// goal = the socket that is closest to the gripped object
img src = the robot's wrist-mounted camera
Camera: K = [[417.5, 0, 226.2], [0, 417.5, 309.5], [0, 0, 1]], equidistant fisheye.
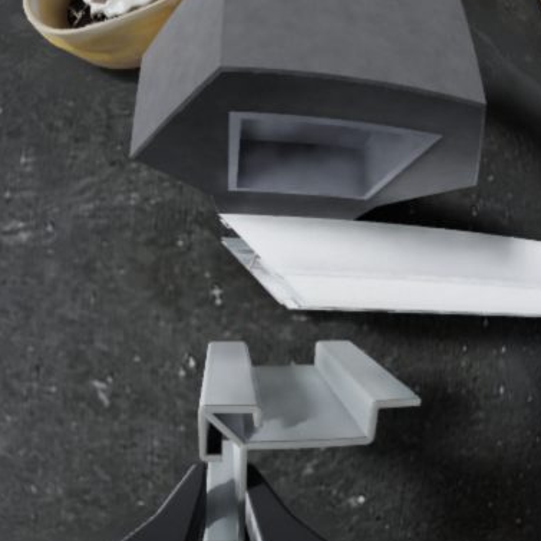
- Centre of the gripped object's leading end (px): (293, 365)
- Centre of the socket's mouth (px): (316, 165)
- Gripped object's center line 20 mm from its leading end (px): (290, 432)
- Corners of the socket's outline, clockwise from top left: (241, 118), (427, 138), (362, 196), (236, 188)
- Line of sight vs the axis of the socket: 69°
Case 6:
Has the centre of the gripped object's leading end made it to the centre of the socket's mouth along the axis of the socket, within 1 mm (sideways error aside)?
No
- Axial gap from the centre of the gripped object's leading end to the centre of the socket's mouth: 62.9 mm
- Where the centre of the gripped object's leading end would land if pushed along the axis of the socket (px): (298, 143)
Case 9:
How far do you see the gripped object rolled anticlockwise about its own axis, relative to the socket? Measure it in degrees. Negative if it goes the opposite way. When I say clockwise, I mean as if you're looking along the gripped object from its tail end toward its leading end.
-1
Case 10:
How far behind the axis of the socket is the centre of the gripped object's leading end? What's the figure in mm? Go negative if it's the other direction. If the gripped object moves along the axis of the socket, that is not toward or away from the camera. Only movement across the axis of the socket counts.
-18.0
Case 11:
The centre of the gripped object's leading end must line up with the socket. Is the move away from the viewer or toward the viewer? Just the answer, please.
Away
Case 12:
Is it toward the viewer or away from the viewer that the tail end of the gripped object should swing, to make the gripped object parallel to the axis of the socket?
Toward
